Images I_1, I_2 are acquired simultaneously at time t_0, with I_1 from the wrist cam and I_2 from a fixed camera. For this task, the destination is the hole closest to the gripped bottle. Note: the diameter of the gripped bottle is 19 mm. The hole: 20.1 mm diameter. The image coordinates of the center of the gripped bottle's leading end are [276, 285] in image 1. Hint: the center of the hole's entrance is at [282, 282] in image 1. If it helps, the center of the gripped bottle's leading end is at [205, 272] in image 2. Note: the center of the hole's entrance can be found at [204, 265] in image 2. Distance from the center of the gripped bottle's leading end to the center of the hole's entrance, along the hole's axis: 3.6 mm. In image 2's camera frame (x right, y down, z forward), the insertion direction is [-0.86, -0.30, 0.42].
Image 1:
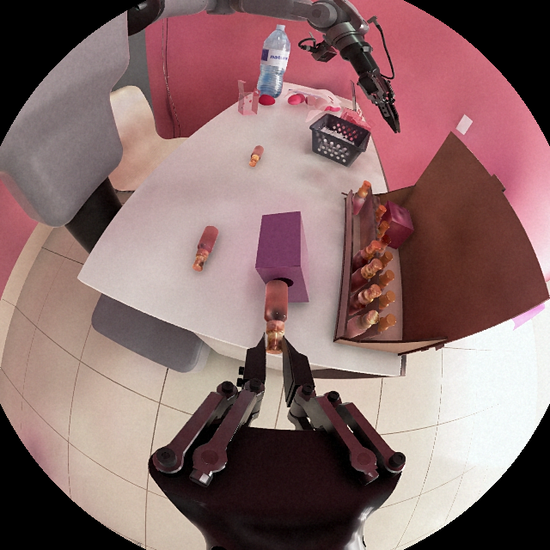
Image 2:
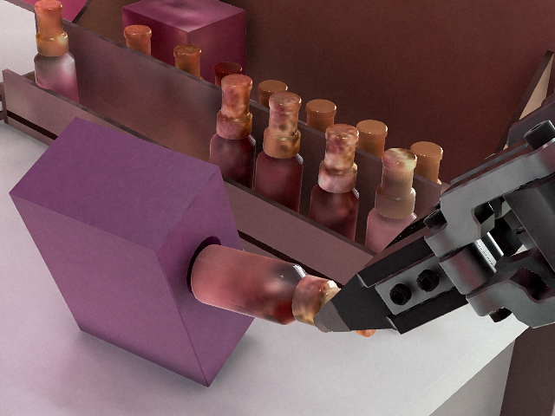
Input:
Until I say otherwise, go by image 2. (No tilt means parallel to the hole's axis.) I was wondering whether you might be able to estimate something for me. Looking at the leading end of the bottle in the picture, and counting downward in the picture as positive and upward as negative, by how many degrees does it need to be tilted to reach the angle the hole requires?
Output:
-6°
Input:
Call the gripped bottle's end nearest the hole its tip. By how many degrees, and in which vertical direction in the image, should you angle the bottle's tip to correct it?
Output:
6° up
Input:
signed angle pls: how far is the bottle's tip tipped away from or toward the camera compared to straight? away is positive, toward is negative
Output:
+5°
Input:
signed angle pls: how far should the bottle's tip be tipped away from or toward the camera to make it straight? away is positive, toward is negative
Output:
-5°
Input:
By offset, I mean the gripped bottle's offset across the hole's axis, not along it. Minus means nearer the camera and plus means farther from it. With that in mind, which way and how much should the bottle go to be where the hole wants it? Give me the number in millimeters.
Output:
+4.9 mm
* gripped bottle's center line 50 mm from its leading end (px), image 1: [274, 341]
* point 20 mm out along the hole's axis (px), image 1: [281, 304]
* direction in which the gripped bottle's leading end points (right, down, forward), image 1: [0.04, -0.82, 0.57]
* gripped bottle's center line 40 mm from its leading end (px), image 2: [316, 300]
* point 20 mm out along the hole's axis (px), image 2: [257, 286]
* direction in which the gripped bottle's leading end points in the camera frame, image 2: [-0.86, -0.18, 0.48]
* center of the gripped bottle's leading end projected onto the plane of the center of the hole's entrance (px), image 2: [195, 268]
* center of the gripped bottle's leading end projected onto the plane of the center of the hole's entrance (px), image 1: [277, 281]
